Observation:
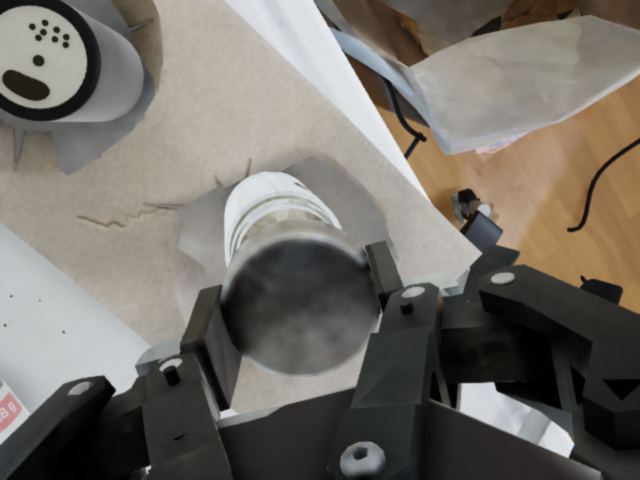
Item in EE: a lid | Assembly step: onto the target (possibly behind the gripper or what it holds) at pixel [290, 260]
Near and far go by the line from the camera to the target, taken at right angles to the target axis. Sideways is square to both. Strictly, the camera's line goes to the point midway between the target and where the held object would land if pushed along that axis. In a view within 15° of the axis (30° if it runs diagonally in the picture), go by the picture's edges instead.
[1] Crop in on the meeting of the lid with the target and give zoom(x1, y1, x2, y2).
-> zoom(120, 110, 420, 410)
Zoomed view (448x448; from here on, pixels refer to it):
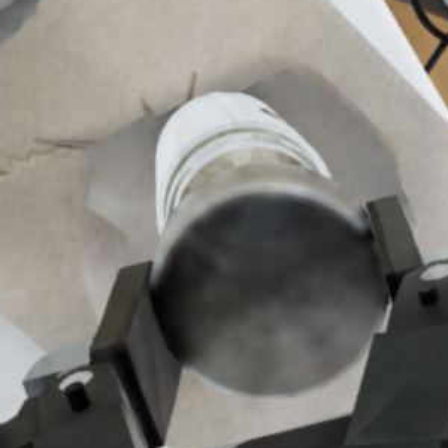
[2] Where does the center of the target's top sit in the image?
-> [254, 224]
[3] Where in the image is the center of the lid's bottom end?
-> [269, 269]
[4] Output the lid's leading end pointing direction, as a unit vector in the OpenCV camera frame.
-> [-0.04, -0.33, 0.94]
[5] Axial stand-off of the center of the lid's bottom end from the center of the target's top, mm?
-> Hard to tell from nearly end-on: probably 14 to 36 mm. A look from the side would help.
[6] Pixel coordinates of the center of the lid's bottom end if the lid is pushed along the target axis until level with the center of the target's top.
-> [255, 236]
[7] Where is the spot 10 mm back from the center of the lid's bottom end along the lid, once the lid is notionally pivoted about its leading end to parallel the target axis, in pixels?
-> [275, 284]
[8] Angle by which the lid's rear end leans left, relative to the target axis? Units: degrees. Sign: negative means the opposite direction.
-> 9
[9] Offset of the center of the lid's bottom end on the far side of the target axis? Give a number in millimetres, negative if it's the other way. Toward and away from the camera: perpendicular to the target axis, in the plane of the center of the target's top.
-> 2.8
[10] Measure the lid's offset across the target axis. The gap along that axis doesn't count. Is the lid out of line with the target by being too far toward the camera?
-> No
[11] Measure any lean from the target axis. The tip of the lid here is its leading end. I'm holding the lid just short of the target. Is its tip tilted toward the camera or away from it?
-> Toward the camera.
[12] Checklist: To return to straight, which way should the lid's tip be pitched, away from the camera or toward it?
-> The tip should be pitched 4° away from the camera.
